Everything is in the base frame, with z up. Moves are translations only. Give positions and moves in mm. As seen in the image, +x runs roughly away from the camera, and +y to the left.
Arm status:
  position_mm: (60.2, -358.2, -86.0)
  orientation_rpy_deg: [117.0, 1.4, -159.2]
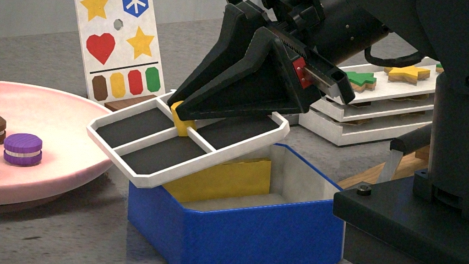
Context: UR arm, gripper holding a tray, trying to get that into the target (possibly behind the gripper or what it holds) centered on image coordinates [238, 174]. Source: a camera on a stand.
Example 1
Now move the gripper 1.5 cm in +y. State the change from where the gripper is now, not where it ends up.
(0.0, 15.0, 0.0)
